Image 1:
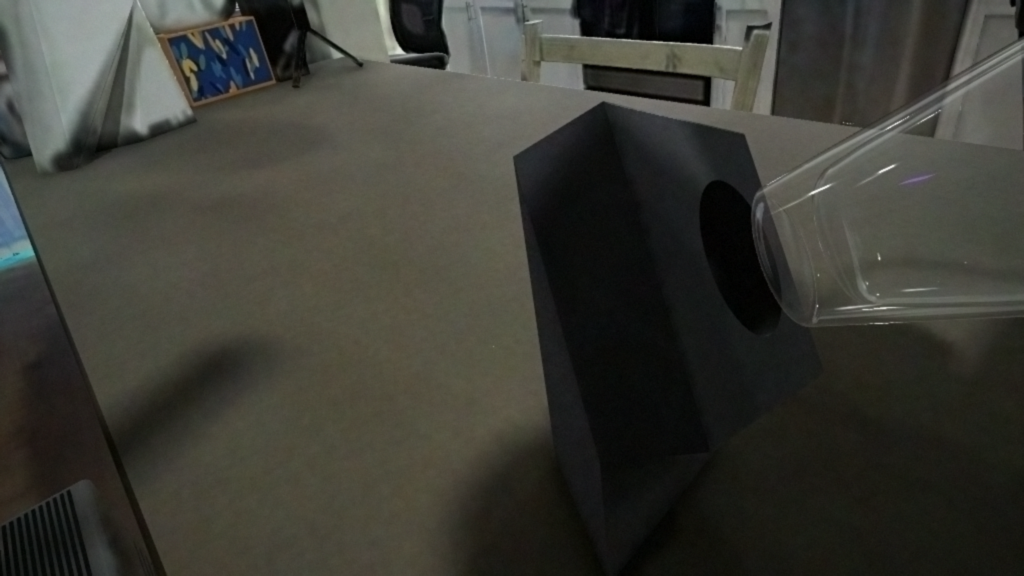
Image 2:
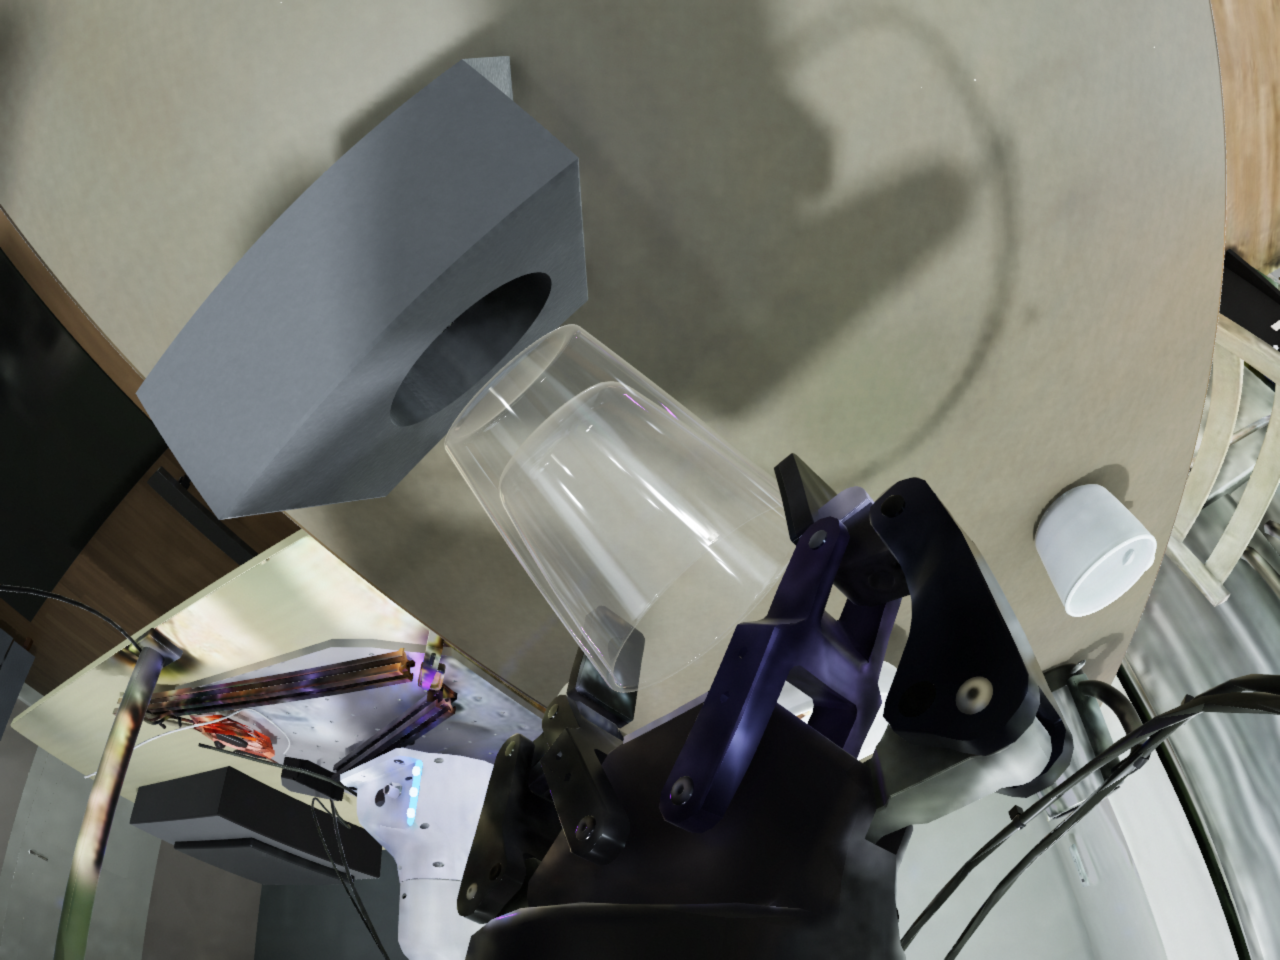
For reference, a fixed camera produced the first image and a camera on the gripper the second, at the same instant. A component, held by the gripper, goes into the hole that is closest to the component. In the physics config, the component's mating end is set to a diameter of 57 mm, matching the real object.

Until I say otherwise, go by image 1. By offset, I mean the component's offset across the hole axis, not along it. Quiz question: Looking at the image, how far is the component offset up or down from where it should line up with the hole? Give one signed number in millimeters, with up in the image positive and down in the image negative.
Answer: -4.2 mm
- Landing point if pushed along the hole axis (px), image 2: [478, 352]
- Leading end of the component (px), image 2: [509, 385]
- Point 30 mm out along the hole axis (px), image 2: [546, 429]
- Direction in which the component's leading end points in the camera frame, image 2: [-0.68, -0.73, -0.07]
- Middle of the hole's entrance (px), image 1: [743, 256]
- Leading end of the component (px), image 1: [785, 255]
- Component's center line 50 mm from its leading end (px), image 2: [632, 516]
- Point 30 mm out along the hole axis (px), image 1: [831, 228]
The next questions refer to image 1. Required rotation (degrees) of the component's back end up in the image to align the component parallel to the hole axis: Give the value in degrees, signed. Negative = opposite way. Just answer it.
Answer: 1
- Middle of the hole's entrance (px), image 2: [473, 351]
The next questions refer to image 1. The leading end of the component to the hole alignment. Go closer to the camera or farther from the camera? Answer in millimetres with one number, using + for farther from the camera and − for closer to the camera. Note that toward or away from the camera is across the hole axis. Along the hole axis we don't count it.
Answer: -0.7
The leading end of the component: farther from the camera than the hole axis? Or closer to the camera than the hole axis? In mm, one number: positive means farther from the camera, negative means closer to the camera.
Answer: 0.7
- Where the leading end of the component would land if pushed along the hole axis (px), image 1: [748, 267]
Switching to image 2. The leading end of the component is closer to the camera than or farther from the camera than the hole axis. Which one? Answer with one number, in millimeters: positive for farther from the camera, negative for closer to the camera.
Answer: 4.2
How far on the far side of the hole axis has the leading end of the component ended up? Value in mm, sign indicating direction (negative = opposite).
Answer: 4.2
